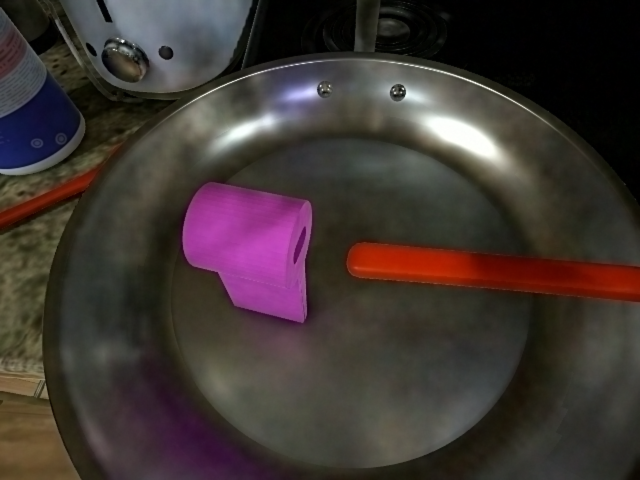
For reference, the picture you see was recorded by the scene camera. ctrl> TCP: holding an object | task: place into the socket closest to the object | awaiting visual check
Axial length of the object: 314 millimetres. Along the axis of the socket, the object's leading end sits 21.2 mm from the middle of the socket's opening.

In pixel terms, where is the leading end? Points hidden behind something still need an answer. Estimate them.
x=348, y=258

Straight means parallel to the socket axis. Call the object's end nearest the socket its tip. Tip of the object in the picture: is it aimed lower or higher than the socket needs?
lower

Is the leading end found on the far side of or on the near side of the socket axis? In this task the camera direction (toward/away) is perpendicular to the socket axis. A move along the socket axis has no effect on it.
Far side

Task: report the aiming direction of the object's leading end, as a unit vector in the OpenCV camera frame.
[-0.96, -0.07, 0.27]

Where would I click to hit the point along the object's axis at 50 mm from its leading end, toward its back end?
x=468, y=268

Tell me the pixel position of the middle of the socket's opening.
x=299, y=244

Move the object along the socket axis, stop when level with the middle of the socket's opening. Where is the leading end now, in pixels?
x=303, y=248

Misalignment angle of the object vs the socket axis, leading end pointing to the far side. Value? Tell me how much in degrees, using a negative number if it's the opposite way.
7

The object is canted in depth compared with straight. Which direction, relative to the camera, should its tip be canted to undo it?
Toward the camera

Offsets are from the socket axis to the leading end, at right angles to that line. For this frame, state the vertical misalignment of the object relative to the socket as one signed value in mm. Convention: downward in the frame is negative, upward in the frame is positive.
-1.3 mm

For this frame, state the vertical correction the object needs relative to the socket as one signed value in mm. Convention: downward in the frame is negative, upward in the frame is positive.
+1.3 mm

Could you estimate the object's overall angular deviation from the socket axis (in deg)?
10°
